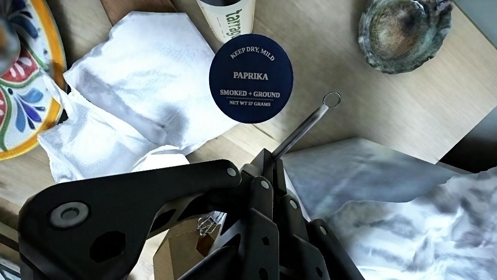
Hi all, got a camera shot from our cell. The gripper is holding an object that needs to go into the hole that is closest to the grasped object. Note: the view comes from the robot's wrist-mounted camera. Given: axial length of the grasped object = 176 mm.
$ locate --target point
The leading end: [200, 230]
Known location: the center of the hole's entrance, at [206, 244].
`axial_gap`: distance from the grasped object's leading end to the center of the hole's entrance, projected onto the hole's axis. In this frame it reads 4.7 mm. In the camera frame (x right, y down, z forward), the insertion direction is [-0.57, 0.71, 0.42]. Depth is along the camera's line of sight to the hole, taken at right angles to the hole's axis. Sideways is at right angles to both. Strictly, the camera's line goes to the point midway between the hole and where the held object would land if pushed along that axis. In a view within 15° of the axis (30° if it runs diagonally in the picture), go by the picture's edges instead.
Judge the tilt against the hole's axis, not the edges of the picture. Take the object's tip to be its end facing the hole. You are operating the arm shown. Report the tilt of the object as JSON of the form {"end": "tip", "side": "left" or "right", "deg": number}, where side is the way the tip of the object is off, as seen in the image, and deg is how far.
{"end": "tip", "side": "left", "deg": 2}
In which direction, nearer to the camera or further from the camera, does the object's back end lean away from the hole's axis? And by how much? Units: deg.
Nearer, 1 degree
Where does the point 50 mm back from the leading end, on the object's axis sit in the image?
[224, 206]
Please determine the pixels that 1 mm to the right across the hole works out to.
1.0
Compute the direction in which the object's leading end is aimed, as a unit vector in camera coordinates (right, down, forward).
[-0.58, 0.69, 0.44]
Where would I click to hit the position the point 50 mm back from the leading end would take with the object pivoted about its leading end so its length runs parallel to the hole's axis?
[224, 204]
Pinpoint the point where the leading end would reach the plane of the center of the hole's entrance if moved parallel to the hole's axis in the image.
[198, 232]
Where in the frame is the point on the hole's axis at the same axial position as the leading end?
[208, 242]
